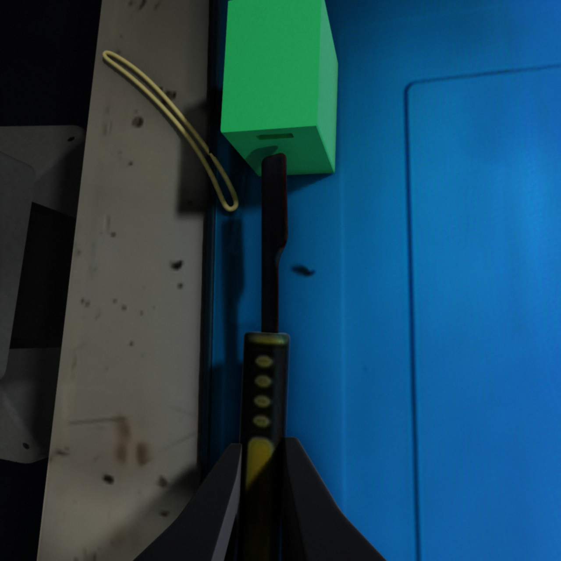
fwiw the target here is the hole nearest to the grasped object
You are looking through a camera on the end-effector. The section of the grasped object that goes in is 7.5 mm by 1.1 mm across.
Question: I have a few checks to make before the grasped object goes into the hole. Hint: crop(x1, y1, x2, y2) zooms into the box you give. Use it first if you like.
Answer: crop(210, 110, 380, 280)
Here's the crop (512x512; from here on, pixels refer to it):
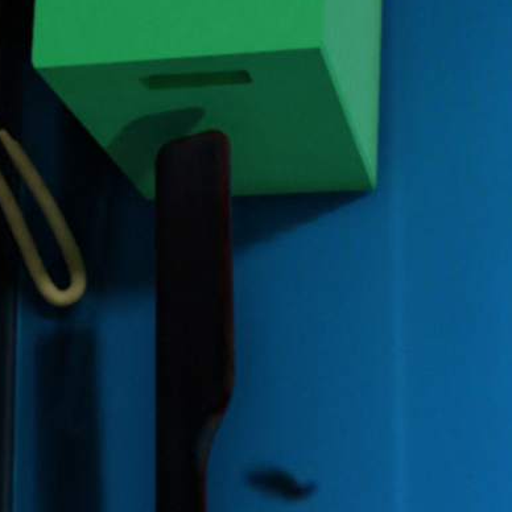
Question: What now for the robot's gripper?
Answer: Tilt the grasped object's tail end 3° to the near side, pivoting on its leading end. Twist it 3° clockwise, as seen from its tail end. Shift the grasped object 2.2 mm to the near side. Then slide it straight in.
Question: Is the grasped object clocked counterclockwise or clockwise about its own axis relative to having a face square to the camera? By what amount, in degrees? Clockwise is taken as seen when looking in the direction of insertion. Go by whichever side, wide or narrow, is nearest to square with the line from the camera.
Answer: 19° counterclockwise
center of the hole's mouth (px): [195, 79]
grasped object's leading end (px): [195, 131]
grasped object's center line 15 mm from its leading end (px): [188, 311]
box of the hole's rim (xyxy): [138, 70, 251, 89]
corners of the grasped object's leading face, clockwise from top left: [158, 132], [228, 127], [231, 131], [162, 136]
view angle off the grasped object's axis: 71°
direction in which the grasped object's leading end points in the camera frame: [0.04, -1.00, 0.06]
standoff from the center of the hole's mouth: 3.5 mm
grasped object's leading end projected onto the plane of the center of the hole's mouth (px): [197, 91]
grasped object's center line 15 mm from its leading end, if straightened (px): [187, 308]
